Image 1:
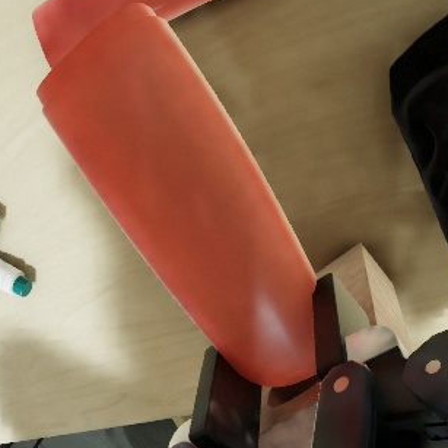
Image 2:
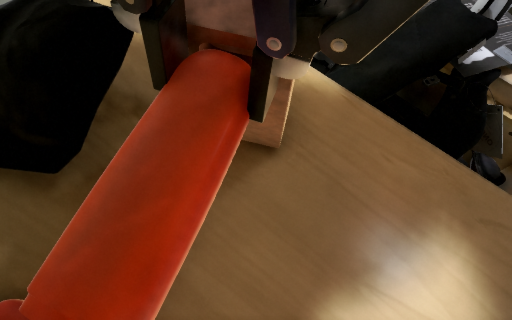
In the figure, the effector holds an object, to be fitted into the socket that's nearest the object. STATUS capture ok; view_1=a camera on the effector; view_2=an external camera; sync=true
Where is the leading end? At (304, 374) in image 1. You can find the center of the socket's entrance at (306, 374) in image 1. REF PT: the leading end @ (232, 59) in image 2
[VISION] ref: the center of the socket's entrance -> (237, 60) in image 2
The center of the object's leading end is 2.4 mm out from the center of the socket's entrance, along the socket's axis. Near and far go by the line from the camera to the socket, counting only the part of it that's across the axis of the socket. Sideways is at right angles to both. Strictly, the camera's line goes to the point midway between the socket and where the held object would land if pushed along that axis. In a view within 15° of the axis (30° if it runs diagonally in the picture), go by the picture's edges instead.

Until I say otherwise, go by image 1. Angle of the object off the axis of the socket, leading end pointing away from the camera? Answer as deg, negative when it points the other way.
2

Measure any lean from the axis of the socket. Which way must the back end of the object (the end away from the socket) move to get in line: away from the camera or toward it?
Away from the camera

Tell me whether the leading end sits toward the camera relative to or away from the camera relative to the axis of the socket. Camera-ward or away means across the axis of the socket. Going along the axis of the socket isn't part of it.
toward

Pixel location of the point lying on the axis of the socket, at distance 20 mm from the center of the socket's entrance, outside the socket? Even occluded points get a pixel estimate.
(265, 334)

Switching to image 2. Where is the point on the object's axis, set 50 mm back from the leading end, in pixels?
(175, 157)

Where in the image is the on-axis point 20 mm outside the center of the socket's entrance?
(224, 97)

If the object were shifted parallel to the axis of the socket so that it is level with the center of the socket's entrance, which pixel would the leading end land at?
(233, 54)

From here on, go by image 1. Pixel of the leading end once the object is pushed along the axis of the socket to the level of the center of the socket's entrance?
(309, 378)
